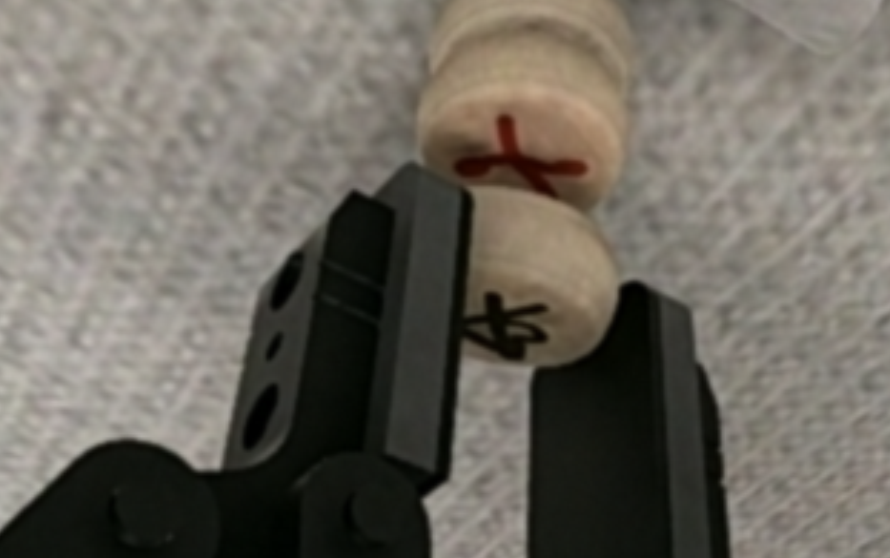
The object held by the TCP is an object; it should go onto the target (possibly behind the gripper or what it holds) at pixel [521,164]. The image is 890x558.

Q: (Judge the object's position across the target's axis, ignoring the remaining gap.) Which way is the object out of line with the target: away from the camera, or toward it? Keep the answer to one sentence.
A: It is out of line away from the camera.

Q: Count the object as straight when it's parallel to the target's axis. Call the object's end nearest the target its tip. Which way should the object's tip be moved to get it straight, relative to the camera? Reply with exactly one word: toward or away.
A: away

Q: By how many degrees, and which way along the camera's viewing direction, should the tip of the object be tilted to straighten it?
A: 11° away from the camera

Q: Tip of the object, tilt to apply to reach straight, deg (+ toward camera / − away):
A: -11°

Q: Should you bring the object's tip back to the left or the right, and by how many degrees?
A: The left, 7°

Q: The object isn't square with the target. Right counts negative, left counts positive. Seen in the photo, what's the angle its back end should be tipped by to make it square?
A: -7°

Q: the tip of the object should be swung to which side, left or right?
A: left
